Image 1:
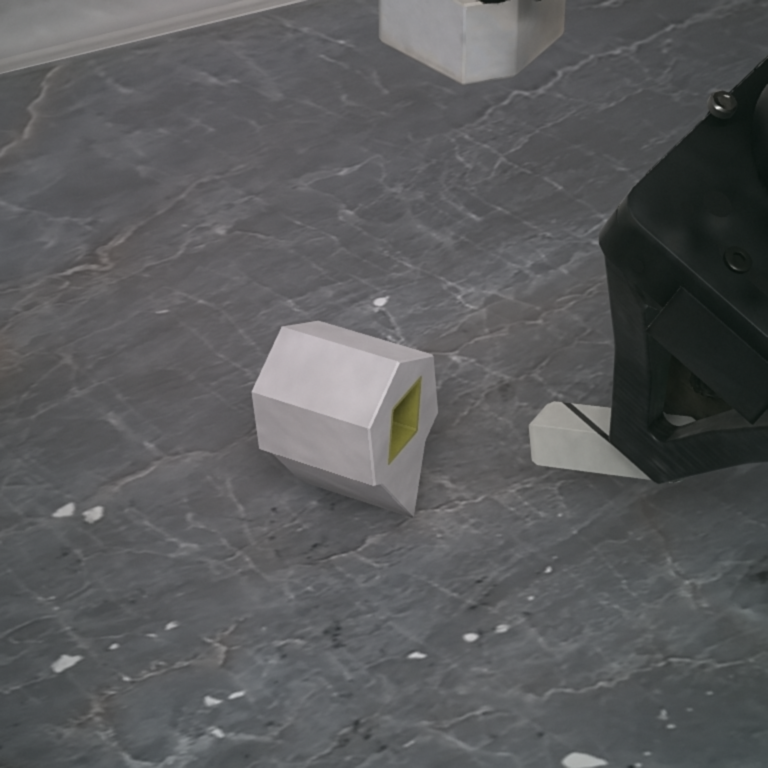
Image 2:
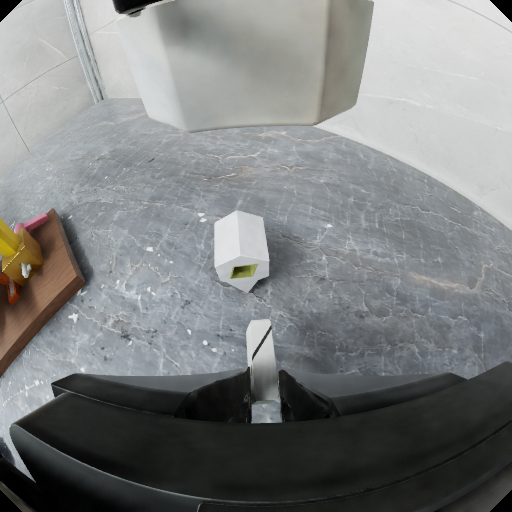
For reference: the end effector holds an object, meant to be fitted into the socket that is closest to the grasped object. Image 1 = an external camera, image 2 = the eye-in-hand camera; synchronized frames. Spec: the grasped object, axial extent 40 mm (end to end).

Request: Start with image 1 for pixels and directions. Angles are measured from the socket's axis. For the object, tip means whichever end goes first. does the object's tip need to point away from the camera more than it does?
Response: no

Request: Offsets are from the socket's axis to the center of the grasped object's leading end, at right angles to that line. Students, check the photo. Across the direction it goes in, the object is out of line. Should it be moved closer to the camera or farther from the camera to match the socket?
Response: Closer

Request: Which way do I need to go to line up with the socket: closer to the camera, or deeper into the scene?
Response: Closer to the camera.

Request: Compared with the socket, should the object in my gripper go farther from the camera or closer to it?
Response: It should go closer to the camera.

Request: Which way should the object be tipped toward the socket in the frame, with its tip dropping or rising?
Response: rising

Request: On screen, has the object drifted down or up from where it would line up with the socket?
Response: Up

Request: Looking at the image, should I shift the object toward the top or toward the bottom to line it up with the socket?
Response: Shift it toward the bottom of the image.
